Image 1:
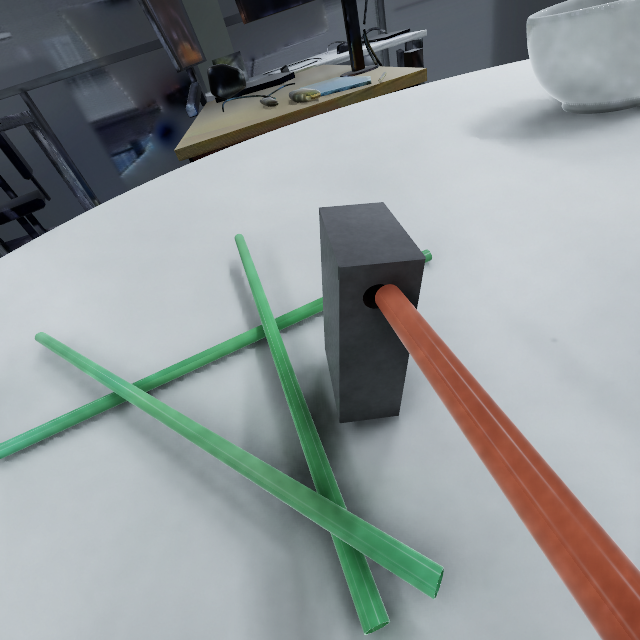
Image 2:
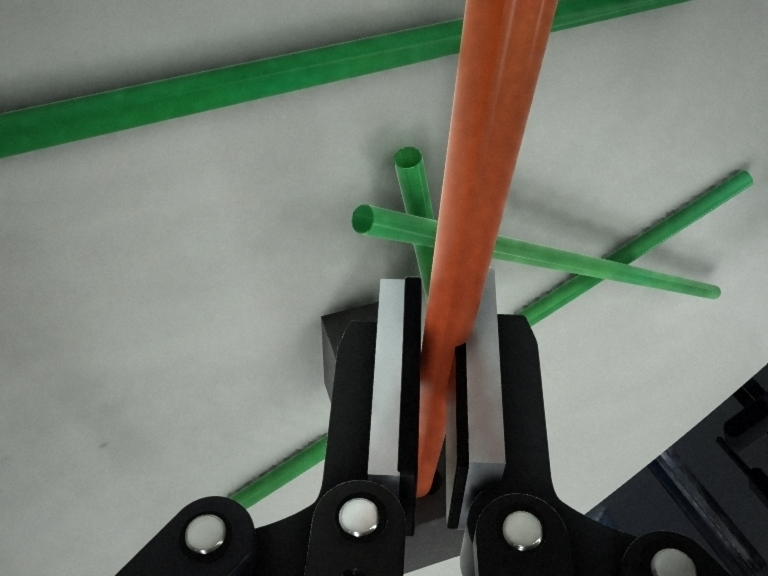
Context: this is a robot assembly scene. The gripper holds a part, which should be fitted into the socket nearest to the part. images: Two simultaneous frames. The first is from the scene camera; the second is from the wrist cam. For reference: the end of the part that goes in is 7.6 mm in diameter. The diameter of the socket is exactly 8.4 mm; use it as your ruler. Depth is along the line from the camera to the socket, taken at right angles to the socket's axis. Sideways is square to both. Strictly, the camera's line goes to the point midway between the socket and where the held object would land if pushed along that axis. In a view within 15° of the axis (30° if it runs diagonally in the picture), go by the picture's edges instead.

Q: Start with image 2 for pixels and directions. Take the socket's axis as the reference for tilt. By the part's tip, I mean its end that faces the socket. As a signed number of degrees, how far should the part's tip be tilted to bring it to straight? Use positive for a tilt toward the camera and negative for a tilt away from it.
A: +7.7°
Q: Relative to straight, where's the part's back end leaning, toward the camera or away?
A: It's leaning toward the camera.
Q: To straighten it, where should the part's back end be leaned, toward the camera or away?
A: It should be leaned away from the camera.
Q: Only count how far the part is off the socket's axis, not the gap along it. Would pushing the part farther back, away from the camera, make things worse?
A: No
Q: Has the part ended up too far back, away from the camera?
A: No
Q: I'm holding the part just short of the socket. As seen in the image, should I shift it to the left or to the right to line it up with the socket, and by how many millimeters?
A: To the right, 2.2 mm
